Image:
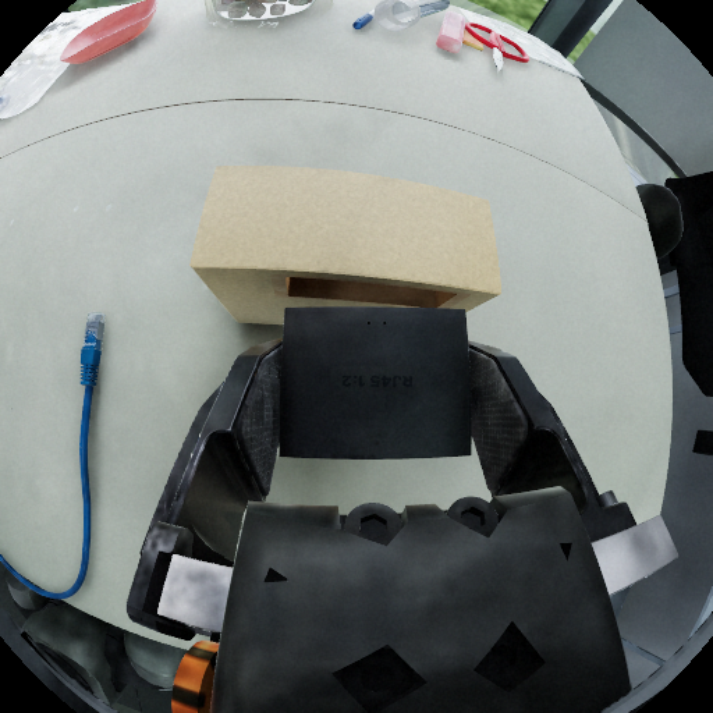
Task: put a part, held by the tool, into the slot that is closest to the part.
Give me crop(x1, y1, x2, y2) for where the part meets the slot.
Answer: crop(190, 110, 560, 480)
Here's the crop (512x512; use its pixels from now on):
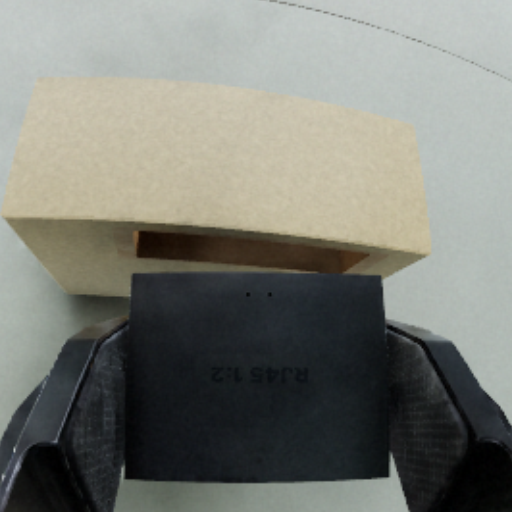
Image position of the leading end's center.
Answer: [256, 285]
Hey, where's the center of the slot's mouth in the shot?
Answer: [250, 253]
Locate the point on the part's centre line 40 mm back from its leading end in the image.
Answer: [257, 458]
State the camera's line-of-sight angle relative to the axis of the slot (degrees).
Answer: 71°
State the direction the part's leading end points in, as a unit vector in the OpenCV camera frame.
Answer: [0.01, -0.98, 0.19]
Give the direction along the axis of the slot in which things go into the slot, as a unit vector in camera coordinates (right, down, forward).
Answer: [0.03, -0.99, 0.13]
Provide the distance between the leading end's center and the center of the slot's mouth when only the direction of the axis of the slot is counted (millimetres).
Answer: 8.7 mm
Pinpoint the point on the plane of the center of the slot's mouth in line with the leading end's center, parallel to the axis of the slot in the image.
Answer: [257, 250]
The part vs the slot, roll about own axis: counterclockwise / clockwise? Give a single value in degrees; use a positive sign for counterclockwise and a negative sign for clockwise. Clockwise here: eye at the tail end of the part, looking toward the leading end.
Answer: +10
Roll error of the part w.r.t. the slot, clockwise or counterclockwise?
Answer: counterclockwise
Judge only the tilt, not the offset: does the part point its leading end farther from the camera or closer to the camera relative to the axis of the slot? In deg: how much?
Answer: farther, 3°
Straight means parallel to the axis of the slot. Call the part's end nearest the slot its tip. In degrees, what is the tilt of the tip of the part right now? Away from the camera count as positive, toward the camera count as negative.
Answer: +3°
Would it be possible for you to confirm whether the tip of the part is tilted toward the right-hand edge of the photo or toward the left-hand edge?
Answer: It is tilted toward the left-hand edge.
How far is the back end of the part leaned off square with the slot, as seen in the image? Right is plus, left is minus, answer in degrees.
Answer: 2°
